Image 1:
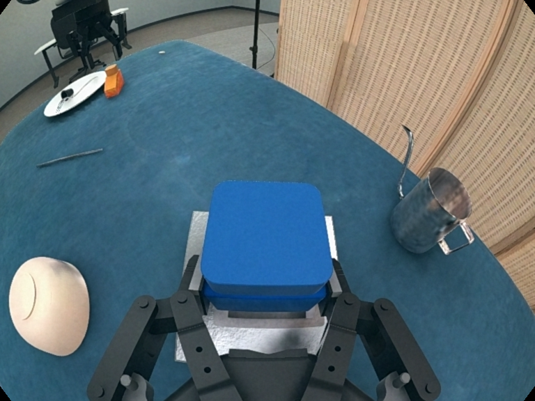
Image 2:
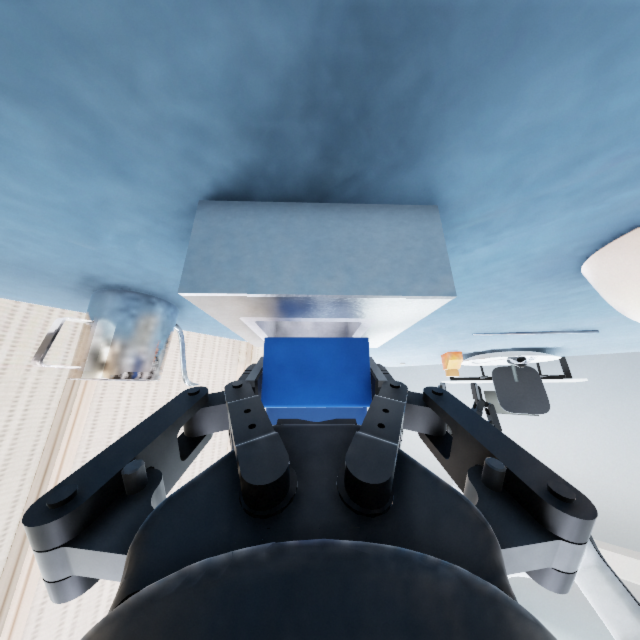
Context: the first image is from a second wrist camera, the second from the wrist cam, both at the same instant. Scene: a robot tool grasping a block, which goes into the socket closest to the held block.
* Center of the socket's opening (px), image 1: (269, 275)
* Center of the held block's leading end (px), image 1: (263, 268)
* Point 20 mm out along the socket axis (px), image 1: (272, 268)
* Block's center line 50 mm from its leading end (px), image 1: (266, 233)
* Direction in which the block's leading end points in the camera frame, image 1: [-0.05, 0.62, 0.78]
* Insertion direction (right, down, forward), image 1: [-0.06, 0.55, 0.84]
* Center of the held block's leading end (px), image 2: (316, 343)
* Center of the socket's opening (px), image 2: (309, 334)
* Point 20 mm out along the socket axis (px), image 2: (309, 362)
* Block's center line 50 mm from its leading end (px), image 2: (316, 415)
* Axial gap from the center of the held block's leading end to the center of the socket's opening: 5.5 mm
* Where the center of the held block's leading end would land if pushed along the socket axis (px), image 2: (316, 335)
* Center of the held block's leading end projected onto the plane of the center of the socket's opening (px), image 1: (263, 270)

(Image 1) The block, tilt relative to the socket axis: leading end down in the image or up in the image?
Down

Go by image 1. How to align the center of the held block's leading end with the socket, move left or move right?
Right

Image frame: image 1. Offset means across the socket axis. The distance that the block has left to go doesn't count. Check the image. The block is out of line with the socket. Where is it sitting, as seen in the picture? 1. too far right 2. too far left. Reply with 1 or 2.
2

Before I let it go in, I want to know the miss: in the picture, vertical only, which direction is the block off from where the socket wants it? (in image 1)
Up

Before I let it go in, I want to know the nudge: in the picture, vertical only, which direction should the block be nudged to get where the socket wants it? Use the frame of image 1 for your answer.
Down

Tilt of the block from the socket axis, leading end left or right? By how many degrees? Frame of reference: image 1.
0°

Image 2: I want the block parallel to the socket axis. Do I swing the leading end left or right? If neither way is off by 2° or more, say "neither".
neither

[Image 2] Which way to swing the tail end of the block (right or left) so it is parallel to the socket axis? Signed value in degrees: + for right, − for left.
-1

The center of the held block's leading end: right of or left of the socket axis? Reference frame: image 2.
Right

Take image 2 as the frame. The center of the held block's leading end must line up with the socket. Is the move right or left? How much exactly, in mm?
Left, 5.1 mm
